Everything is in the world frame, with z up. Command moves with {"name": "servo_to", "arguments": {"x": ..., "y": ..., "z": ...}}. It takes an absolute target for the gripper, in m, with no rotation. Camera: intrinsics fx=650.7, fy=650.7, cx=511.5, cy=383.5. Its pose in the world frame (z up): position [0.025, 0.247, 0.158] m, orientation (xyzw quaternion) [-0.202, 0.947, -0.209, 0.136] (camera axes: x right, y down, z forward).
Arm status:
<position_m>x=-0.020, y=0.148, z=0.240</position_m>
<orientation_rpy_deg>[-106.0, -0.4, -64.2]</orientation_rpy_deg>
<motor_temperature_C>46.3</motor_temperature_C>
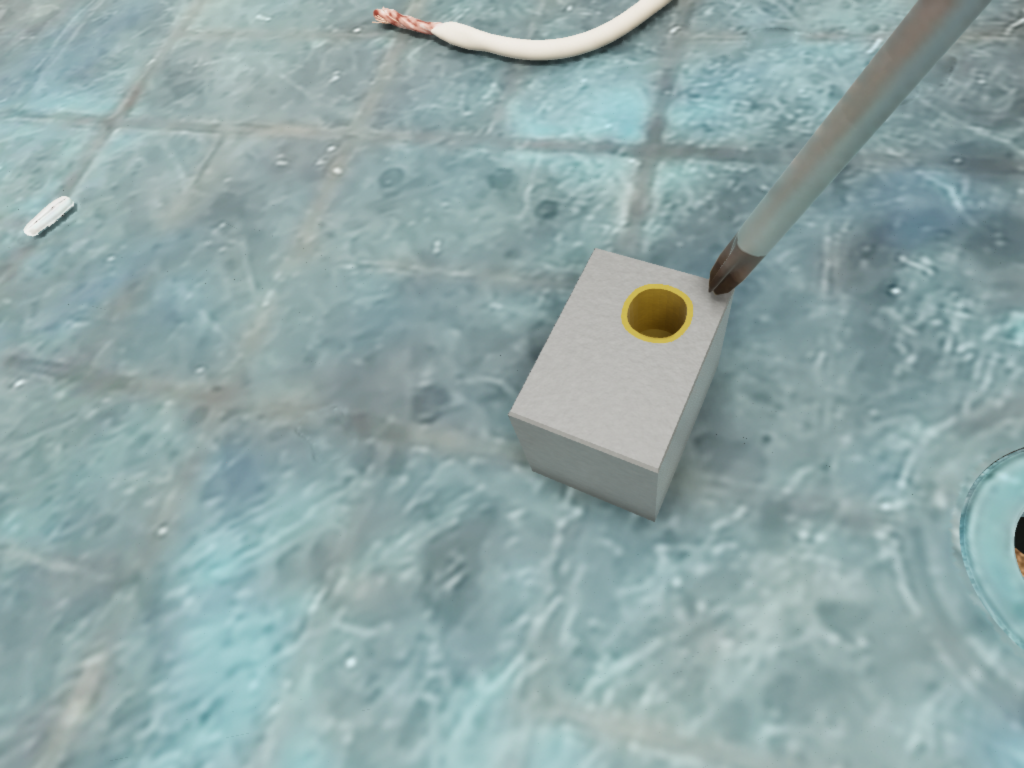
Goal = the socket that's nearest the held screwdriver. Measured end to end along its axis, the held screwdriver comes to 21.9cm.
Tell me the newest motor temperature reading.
46.3 C
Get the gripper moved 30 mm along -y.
{"name": "servo_to", "arguments": {"x": -0.020, "y": 0.118, "z": 0.240}}
